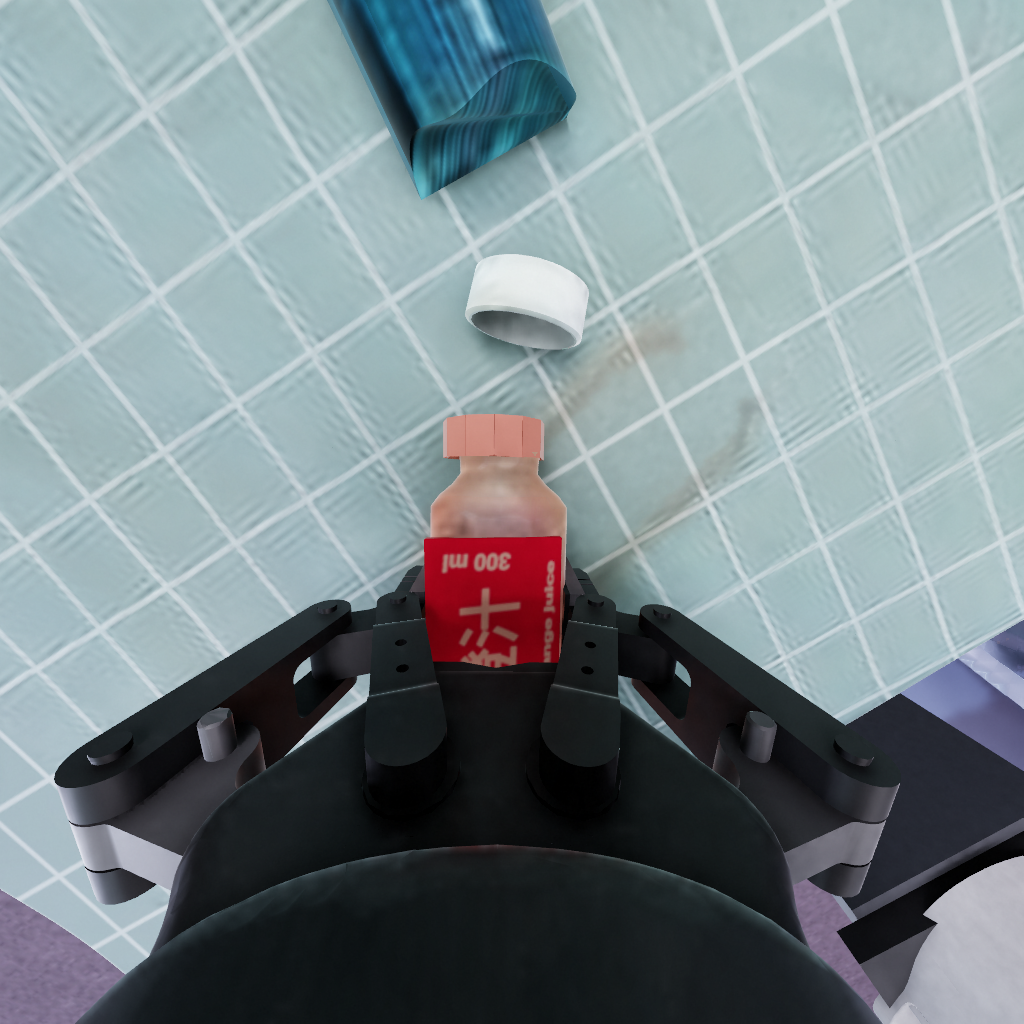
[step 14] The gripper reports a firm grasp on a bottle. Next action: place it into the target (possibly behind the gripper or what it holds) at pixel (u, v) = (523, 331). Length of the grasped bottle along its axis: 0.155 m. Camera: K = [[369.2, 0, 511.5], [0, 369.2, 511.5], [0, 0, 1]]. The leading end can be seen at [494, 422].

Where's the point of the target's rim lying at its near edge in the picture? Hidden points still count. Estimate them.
[527, 314]
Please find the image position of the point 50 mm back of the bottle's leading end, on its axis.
[492, 559]
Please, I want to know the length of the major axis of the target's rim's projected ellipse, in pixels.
105 px
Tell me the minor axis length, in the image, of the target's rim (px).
31 px
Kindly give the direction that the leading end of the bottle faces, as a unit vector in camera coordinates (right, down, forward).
[0.02, -1.00, -0.09]
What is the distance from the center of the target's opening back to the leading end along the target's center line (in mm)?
33.4 mm
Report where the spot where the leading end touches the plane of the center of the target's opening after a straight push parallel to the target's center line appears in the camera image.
[512, 324]
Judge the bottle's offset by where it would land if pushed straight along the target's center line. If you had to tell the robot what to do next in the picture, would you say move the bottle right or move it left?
I'd say move it right.
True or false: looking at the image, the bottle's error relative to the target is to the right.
False
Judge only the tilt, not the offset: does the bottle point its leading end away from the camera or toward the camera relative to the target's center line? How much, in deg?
away, 6.3°
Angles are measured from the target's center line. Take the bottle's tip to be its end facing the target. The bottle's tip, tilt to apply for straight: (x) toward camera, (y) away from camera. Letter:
x
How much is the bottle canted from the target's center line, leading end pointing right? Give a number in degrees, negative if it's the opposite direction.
-10.3
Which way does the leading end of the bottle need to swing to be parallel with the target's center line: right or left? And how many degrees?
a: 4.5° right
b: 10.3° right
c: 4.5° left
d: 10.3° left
b
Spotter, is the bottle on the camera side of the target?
Yes
